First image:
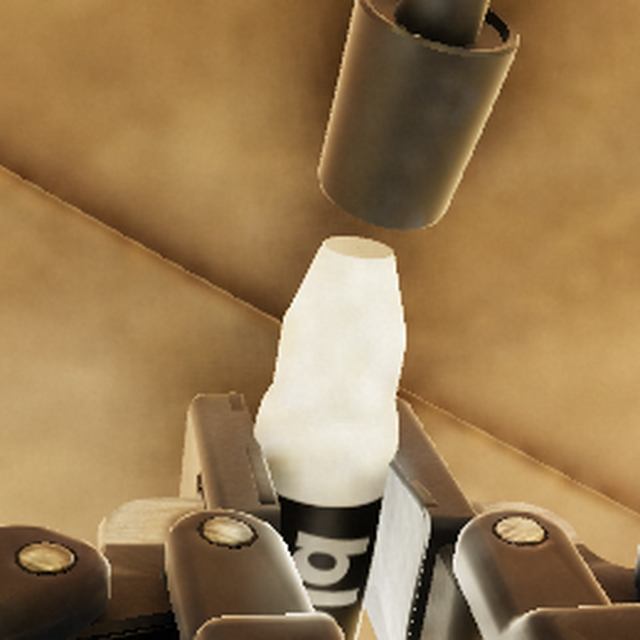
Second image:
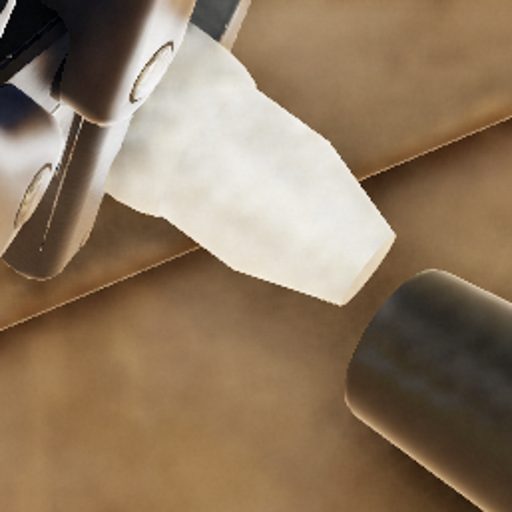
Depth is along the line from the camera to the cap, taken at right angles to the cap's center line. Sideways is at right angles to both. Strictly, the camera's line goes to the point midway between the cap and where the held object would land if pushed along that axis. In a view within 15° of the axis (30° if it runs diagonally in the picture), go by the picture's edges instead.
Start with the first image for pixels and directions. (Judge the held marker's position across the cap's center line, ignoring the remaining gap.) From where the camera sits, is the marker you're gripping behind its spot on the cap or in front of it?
In front
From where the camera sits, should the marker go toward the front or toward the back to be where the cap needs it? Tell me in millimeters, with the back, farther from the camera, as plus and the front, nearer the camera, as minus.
+5 mm
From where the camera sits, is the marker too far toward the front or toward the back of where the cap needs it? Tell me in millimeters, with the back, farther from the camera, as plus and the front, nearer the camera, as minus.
-5 mm
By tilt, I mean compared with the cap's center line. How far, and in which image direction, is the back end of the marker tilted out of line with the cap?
10° to the right
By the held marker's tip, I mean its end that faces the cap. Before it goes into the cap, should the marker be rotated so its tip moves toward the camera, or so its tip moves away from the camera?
It should be rotated so its tip moves toward the camera.
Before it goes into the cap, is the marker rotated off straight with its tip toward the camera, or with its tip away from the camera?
It's rotated with its tip away from the camera.
